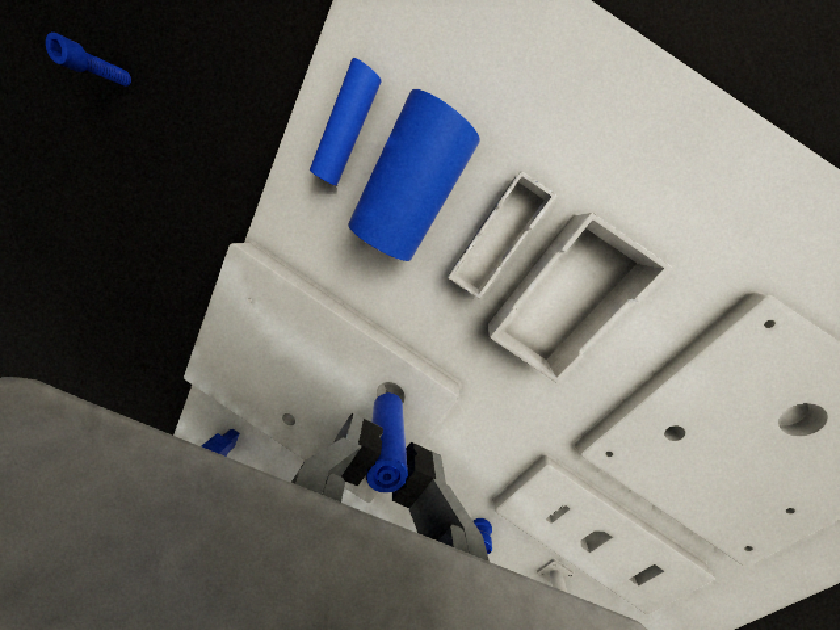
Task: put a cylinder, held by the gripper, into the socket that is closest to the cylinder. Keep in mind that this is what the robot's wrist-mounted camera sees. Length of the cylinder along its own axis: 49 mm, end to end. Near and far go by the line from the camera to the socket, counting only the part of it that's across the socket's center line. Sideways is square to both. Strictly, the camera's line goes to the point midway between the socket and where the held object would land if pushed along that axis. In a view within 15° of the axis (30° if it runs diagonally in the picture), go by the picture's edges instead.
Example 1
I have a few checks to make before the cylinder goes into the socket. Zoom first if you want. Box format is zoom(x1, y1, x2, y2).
zoom(310, 340, 450, 480)
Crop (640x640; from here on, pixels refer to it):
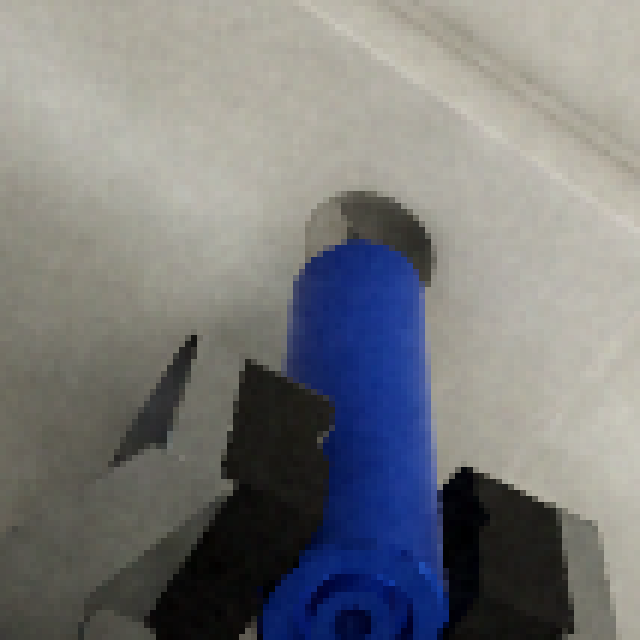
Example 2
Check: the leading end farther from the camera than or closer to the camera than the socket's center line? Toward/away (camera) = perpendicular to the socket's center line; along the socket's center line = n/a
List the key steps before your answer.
Leading end at (357, 298), socket at (367, 253)
Gap along the axis ≈ 4.8 mm
Pushed straight in, it lands at (368, 276)
Its miss has a component of 19.8 px farther from the camera
Scale that way ≈ 6.7 px/mm
Offset = 19.8 / 6.7 = 3.0 mm
So: farther
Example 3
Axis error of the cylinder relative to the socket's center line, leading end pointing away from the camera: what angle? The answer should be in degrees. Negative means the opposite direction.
9
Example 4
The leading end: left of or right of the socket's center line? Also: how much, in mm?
right, 1.5 mm
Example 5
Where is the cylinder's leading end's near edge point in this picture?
(383, 243)
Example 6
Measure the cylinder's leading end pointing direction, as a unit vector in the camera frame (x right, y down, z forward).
[-0.10, -0.25, 0.96]
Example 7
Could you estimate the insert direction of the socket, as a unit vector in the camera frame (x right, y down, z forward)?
[0.19, -0.28, 0.94]
